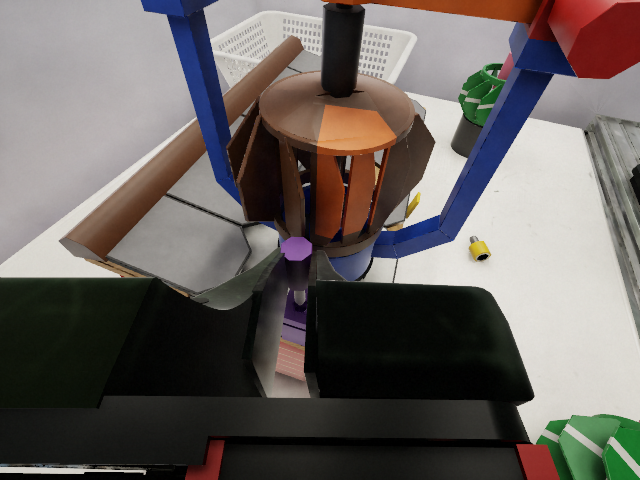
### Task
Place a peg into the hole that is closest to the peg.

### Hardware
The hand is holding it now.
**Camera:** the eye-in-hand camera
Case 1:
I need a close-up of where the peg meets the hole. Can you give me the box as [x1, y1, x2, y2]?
[250, 240, 350, 340]
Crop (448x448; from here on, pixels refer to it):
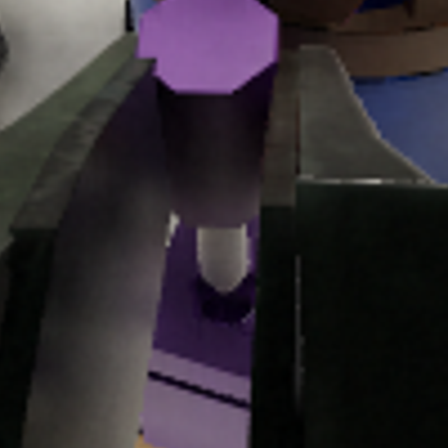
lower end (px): (225, 281)
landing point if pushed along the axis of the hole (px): (225, 293)

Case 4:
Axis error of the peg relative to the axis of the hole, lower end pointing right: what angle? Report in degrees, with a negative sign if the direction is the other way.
+1

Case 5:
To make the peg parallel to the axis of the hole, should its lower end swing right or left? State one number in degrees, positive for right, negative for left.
-1
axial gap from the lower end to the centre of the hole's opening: 3.3 mm
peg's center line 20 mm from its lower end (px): (219, 195)
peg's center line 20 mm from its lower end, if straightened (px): (222, 201)
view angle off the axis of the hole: 27°
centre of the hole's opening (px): (227, 294)
